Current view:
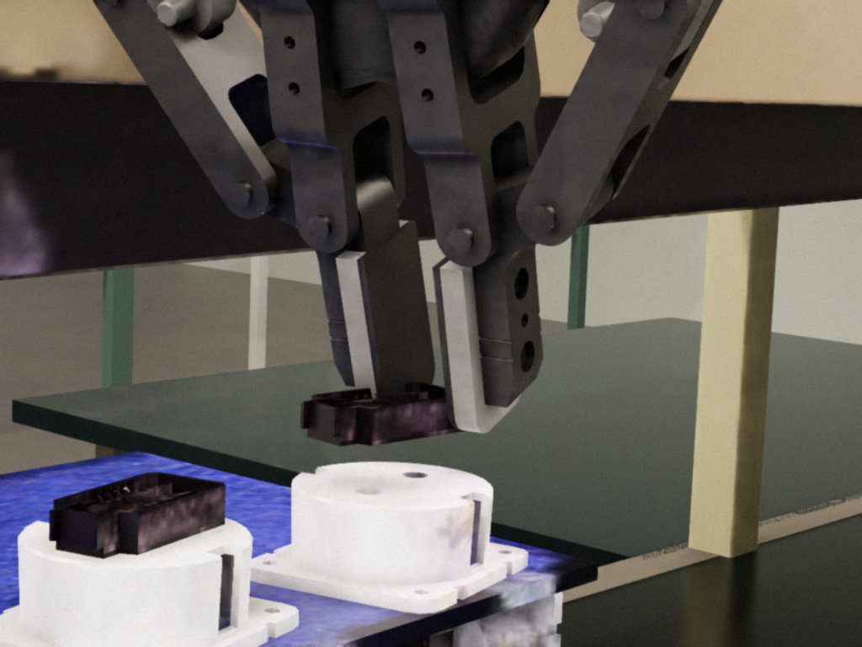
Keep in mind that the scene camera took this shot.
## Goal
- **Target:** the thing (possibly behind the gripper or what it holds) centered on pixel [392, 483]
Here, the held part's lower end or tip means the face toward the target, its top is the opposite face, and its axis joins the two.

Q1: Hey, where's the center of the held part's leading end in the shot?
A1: (385, 431)
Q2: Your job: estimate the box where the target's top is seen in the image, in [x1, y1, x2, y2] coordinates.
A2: [291, 461, 493, 507]
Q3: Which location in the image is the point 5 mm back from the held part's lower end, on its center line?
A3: (386, 407)
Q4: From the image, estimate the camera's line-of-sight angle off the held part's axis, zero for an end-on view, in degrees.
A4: 78.0°
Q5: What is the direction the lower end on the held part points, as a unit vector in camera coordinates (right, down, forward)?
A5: [-0.04, 0.99, 0.15]
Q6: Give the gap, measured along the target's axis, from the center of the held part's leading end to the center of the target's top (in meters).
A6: 0.0113 m
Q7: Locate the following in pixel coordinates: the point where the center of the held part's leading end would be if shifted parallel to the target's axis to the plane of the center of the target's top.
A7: (383, 485)
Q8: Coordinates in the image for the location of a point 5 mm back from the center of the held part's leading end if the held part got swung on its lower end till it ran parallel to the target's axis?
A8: (386, 407)
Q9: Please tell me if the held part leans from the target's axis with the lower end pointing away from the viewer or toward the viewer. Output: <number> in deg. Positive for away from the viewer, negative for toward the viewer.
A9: 0.7
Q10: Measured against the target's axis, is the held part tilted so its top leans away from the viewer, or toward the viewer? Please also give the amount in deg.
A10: Toward, 0.7°
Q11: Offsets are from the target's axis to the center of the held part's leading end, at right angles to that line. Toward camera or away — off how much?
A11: 2.6 mm toward the camera.
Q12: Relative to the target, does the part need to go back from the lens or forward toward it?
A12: Back from the lens, 2.6 mm.
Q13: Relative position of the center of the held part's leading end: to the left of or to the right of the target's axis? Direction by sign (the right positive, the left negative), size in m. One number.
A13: -0.0019
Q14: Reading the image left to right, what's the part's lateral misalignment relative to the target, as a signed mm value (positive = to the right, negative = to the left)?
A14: -1.9 mm
